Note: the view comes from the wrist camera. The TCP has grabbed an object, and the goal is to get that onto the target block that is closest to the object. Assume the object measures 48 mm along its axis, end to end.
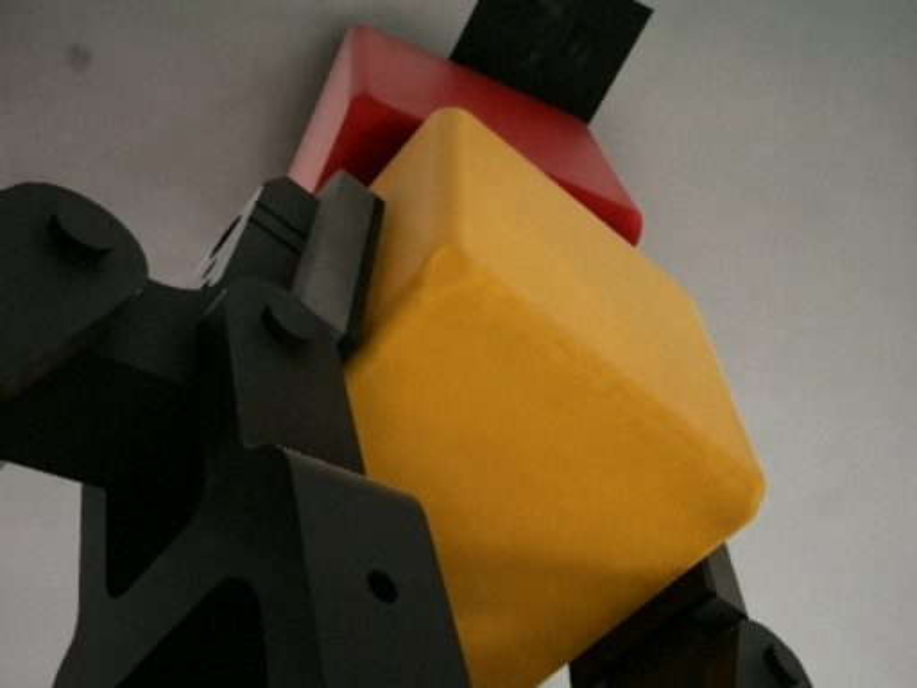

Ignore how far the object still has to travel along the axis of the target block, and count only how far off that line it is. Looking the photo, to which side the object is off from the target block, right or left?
Right

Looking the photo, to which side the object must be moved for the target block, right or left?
Left

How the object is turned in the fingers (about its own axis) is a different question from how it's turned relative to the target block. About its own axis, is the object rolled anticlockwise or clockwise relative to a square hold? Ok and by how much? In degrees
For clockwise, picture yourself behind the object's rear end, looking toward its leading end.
0 degrees

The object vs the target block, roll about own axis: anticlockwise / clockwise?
Clockwise

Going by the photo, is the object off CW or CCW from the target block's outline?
It's off 15° CW.
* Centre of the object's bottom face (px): (468, 311)
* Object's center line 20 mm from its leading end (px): (470, 386)
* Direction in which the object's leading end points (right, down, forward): [0.00, -0.52, 0.85]
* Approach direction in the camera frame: [-0.10, -0.51, 0.86]
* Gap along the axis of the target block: 4 mm
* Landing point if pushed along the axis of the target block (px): (465, 298)
